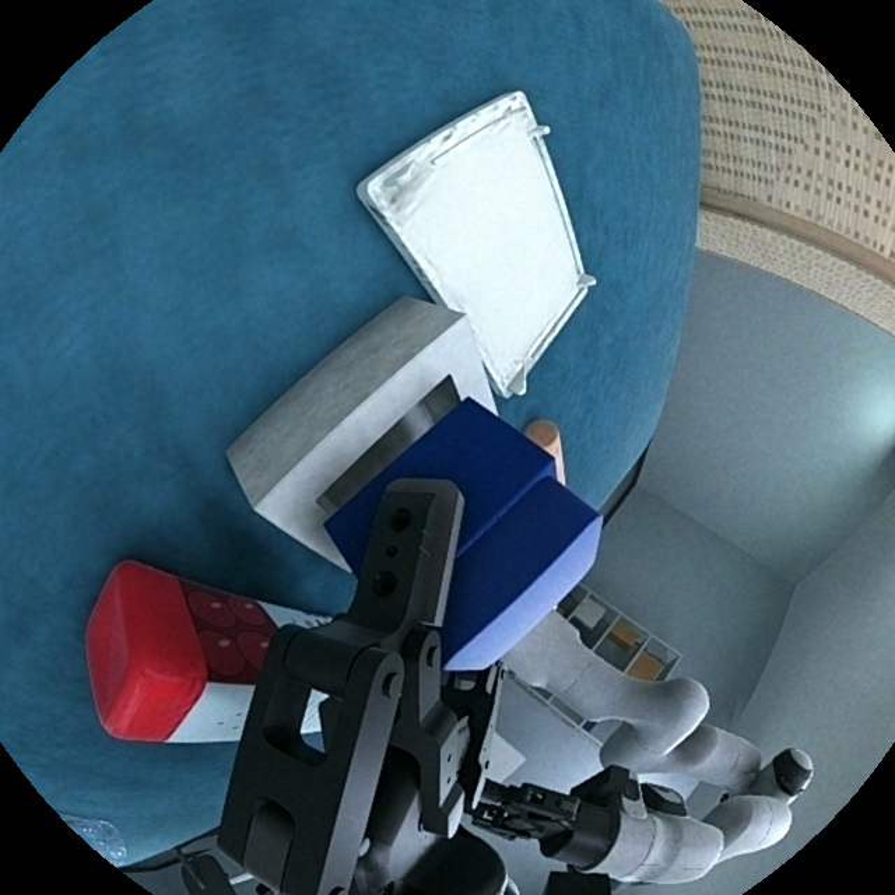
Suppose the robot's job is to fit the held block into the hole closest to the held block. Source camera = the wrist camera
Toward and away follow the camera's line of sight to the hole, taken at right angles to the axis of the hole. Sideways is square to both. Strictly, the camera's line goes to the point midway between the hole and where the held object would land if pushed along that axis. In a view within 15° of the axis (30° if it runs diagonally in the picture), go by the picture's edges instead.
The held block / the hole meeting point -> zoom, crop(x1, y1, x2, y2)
crop(190, 310, 570, 690)
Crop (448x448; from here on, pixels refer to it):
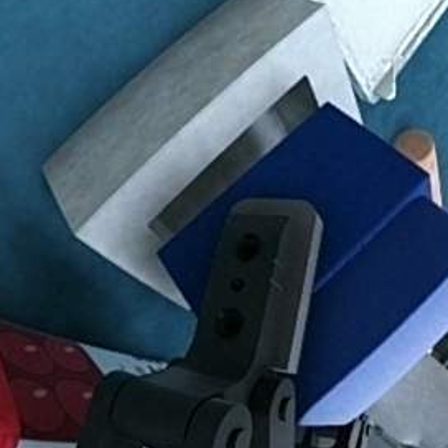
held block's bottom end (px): (281, 225)
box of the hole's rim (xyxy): [145, 73, 350, 301]
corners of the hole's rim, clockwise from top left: (145, 225), (306, 73), (350, 186), (240, 301)
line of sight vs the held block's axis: 57°
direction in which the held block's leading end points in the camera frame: [-0.61, -0.53, 0.59]
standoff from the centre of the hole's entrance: 0.010 m
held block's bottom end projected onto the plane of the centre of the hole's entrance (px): (262, 209)
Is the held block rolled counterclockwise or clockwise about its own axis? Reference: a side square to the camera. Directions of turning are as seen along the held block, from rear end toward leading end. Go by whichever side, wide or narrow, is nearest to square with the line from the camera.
clockwise
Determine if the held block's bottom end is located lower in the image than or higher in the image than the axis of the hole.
lower
